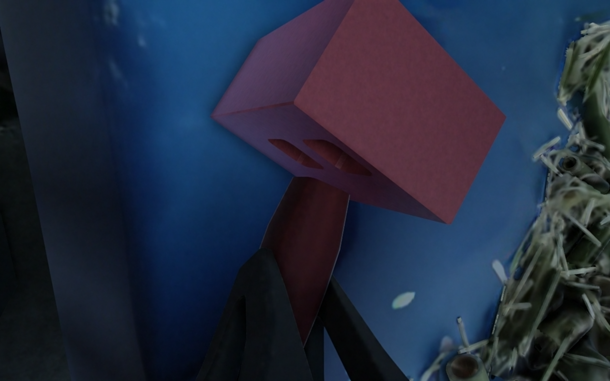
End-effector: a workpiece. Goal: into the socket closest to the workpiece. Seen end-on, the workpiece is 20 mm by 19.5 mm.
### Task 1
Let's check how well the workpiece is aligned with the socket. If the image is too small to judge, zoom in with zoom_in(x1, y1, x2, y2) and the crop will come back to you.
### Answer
zoom_in(220, 100, 420, 300)
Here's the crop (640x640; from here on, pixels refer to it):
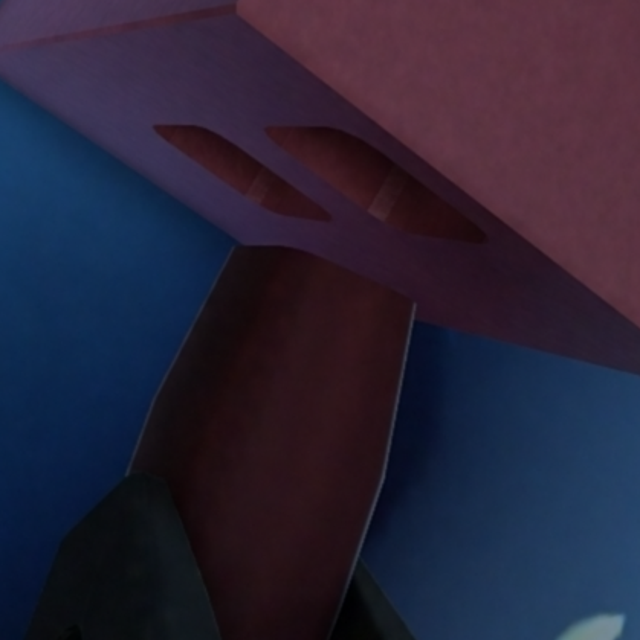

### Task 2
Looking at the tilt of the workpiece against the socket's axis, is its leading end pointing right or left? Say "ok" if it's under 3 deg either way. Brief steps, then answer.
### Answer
Leading end at (323, 274)
20 mm back along its center line: (257, 463)
If it were straight, that would be at (223, 447)
The difference has a component of 37.2 px right
At about 10.14 px/mm, that's 37.2 / 10.14 = 3.7 mm
Its tail end leans asin(3.7 / 20) = 11° that way, so its leading end points left
So: left

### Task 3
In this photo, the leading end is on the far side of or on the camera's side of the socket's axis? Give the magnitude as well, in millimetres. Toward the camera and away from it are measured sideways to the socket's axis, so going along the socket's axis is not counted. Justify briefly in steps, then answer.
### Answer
Leading end at (323, 274), socket at (374, 184)
Gap along the axis ≈ 11.3 mm
Pushed straight in, it lands at (377, 180)
Its miss has a component of 5.7 px towards the camera
Scale that way ≈ 2.37 px/mm
Offset = 5.7 / 2.37 = 2.4 mm
So: 2.4 mm to the camera's side

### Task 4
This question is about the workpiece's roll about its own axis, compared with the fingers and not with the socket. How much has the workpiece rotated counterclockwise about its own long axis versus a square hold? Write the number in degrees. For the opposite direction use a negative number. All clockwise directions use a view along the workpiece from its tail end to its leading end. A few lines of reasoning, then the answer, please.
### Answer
Across its leading end, its midline runs from (256, 244) to (386, 303)
Square in the fingers, that would run from (257, 244) to (385, 303)
So it's rolled about 1° counterclockwise
So: 1

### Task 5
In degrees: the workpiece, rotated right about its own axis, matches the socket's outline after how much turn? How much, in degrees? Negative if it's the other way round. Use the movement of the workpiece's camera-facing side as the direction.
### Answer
0

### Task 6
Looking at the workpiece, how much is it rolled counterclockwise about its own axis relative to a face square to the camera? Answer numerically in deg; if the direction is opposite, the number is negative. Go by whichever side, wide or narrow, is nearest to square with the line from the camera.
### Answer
-29
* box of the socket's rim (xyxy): [250, 125, 506, 247]
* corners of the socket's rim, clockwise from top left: (250, 125), (348, 126), (506, 247), (394, 231)
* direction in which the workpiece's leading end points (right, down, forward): [0.33, -0.93, 0.14]
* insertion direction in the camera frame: [0.50, -0.86, 0.14]
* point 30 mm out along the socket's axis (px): (228, 436)
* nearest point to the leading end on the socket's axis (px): (320, 277)
